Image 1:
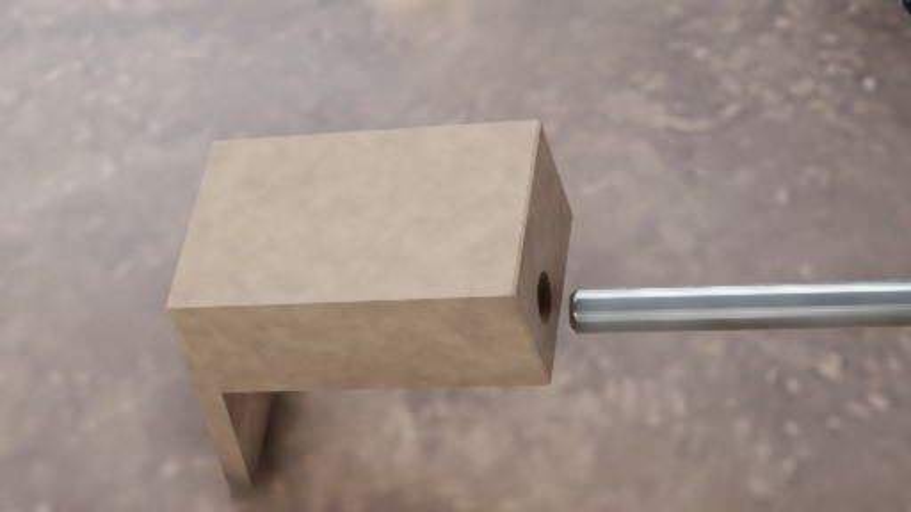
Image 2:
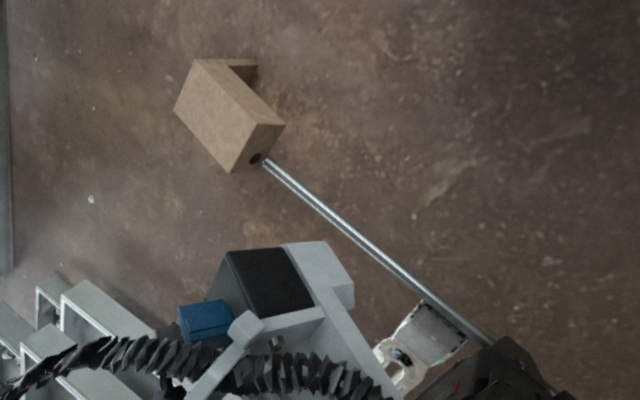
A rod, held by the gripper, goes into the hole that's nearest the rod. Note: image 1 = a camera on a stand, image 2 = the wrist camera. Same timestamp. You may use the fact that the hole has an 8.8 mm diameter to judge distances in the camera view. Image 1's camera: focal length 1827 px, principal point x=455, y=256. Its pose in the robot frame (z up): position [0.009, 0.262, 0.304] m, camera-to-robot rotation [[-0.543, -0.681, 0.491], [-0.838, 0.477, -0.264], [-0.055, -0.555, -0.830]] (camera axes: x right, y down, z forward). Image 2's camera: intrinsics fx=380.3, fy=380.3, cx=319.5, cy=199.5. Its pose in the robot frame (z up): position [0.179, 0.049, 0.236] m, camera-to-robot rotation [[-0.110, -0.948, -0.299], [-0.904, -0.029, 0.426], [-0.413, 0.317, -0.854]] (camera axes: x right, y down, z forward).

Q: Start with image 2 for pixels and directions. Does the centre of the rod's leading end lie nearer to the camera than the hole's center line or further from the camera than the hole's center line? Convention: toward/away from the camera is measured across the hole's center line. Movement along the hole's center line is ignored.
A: further
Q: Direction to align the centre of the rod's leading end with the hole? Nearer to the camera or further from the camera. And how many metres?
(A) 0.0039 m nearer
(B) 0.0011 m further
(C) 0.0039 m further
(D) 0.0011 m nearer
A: A
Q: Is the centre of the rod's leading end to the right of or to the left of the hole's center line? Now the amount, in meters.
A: 0.0034 m right
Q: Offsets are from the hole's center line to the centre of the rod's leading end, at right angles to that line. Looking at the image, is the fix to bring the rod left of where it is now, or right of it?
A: The fix is to bring it left.
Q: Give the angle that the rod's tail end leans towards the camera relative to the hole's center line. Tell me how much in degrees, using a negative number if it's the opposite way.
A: -4
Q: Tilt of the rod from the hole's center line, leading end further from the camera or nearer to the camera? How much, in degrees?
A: 4° nearer
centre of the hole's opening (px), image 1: x=544, y=298
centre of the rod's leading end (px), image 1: x=570, y=311
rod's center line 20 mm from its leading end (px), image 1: x=694, y=308
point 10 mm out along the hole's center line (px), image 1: x=605, y=296
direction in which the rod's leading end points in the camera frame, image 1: [-0.99, 0.03, 0.15]
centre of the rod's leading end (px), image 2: x=265, y=160
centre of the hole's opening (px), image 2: x=255, y=158
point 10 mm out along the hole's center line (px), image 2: x=266, y=170
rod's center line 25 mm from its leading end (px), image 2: x=296, y=186
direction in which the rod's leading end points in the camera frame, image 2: [-0.75, -0.61, 0.24]
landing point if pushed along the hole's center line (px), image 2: x=262, y=157
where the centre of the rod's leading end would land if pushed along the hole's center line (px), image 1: x=552, y=312
